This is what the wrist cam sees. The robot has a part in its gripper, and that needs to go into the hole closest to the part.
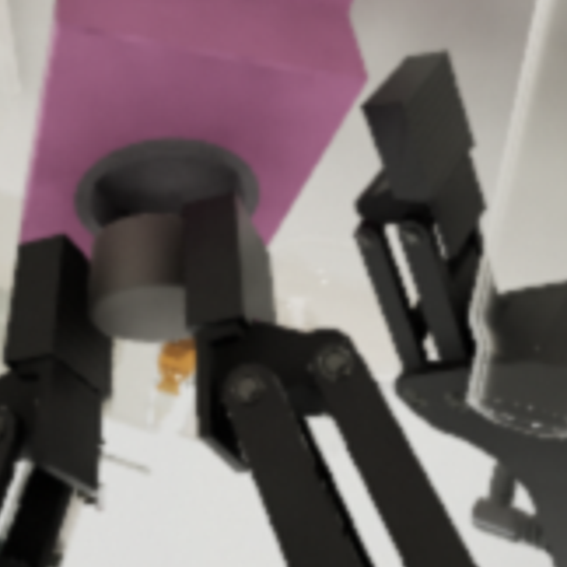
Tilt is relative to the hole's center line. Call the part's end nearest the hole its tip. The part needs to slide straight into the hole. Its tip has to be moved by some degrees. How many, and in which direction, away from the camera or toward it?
4 degrees, away from the camera.
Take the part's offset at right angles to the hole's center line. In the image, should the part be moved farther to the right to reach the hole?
Yes
